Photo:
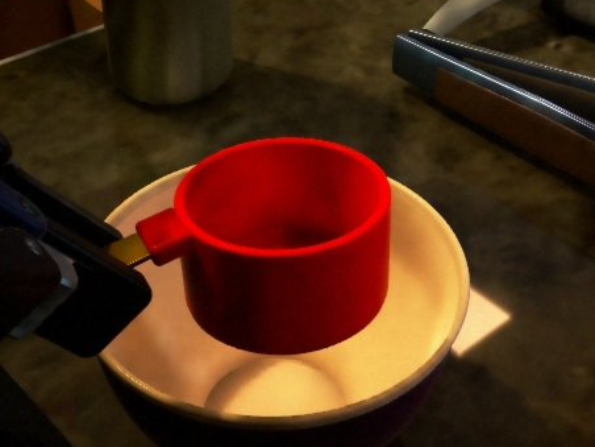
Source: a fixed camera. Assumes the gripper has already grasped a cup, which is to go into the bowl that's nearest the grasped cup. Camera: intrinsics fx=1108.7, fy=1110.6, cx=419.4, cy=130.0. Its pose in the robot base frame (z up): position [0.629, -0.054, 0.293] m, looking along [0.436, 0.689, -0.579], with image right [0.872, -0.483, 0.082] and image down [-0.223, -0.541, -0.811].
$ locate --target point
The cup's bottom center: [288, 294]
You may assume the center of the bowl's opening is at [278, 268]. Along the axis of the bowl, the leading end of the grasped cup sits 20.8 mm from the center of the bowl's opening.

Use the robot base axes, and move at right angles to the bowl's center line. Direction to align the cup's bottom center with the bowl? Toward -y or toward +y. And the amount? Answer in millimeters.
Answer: +y, 30.8 mm
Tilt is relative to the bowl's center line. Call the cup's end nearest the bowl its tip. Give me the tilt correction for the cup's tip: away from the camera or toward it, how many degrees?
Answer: Away from the camera, 6°
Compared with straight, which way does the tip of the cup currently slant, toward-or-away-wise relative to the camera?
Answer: Toward the camera
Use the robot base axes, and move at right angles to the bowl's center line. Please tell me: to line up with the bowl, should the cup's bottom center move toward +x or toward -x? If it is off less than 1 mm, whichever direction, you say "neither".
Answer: +x
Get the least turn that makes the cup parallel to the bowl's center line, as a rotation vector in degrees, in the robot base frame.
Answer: [7, 0, 0]
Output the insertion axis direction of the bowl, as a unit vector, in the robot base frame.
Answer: [0.00, 0.00, -1.00]
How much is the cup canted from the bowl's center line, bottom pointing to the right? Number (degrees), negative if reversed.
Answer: 3
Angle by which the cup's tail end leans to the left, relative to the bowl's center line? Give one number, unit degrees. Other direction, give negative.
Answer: 3
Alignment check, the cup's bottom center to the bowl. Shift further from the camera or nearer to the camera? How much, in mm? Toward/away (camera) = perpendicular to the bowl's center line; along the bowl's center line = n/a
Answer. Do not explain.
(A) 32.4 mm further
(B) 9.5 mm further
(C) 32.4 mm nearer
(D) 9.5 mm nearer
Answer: A
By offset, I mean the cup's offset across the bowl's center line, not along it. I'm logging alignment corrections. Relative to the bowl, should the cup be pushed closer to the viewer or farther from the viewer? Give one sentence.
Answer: It should be pushed farther from the viewer.
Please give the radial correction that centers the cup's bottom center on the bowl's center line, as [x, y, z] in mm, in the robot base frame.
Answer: [10.4, 30.8, 0.0]
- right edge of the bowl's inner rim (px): [461, 268]
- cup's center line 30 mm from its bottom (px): [283, 197]
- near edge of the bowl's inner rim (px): [275, 415]
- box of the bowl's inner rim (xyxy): [85, 156, 462, 415]
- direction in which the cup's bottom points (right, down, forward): [-0.02, 0.87, 0.50]
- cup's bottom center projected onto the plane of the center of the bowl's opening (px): [287, 350]
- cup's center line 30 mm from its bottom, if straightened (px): [289, 205]
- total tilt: 7°
